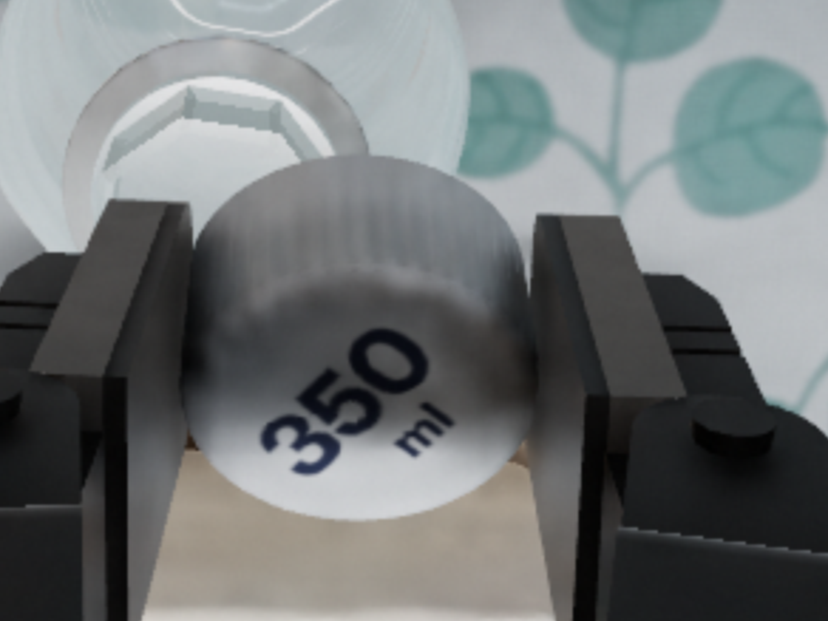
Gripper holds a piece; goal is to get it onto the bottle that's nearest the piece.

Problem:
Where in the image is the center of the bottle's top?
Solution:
(212, 237)
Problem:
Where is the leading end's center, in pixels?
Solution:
(355, 283)
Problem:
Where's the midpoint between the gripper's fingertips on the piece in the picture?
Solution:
(359, 345)
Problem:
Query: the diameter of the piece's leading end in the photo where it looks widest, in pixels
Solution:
337 px
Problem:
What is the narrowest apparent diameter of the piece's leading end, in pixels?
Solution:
248 px
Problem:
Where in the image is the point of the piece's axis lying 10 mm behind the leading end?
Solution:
(358, 367)
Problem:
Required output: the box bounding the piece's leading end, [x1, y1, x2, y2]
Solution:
[186, 153, 523, 401]
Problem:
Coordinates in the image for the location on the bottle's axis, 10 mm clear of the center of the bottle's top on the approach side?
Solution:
(206, 276)
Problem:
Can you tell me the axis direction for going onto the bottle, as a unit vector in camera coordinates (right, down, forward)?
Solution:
[0.01, -0.22, 0.98]
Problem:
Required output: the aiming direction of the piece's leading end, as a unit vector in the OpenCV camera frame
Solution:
[0.00, -0.56, 0.83]
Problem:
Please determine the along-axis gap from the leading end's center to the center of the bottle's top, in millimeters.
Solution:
15.0 mm
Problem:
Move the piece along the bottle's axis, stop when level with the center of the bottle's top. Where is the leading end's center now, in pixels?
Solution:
(350, 225)
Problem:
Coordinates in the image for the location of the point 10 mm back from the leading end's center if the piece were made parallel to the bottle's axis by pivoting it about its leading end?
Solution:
(359, 329)
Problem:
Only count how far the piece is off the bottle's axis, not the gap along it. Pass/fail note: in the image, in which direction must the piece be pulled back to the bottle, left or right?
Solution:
Left
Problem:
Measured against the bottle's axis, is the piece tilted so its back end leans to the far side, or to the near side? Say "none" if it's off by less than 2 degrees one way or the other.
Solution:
Far side
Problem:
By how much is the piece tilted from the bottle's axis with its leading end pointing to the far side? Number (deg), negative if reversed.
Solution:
-21
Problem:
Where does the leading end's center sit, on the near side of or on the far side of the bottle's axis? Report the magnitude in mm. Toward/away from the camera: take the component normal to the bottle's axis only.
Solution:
Near side, 1.7 mm
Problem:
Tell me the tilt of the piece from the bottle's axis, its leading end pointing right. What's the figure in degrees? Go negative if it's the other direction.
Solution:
-1
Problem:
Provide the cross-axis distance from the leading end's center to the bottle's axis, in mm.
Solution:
13.4 mm
